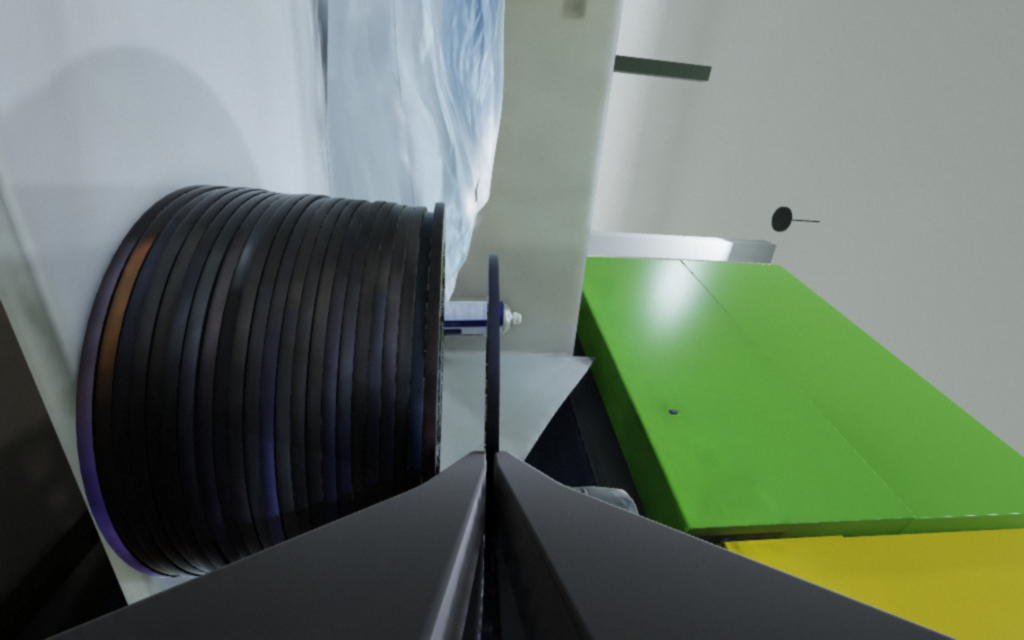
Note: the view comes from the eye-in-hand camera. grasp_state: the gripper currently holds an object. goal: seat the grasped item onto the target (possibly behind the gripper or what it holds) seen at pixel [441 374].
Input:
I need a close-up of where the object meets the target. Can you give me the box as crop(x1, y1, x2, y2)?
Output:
crop(180, 10, 810, 640)
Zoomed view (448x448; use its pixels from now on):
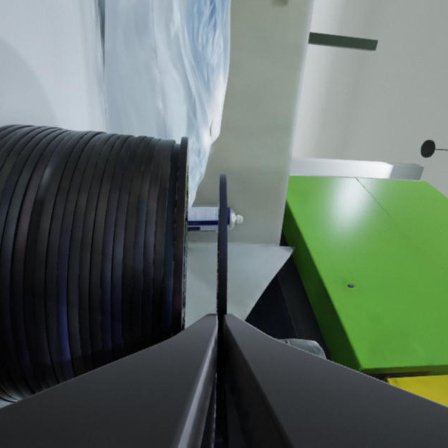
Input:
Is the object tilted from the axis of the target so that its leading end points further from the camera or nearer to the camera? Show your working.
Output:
If it were straight, the object would be seen about 95° from end-on
It's seen about 90° from end-on
Its rear end leans 95 - 90 = 5° nearer to the camera, so its leading end points further from the camera
=> Further
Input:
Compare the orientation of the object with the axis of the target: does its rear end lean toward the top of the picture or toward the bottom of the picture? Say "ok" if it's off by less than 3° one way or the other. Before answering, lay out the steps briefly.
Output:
Leading end at x=216, y=294
10 mm back along its center line: x=241, y=294
If it were straight, that would be at x=240, y=294
The difference has a component of 0.2 px toward the bottom of the picture
At about 2.45 px/mm, that's 0.2 / 2.45 = 0.1 mm
Its rear end leans asin(0.1 / 10) = 1° that way, so its leading end points toward the top of the picture
=> ok
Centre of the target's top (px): x=185, y=259
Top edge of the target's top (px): x=188, y=146
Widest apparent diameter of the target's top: 258 px
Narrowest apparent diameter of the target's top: 4 px
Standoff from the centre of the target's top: 13.2 mm
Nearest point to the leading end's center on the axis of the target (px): x=217, y=259
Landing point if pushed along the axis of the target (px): x=184, y=295
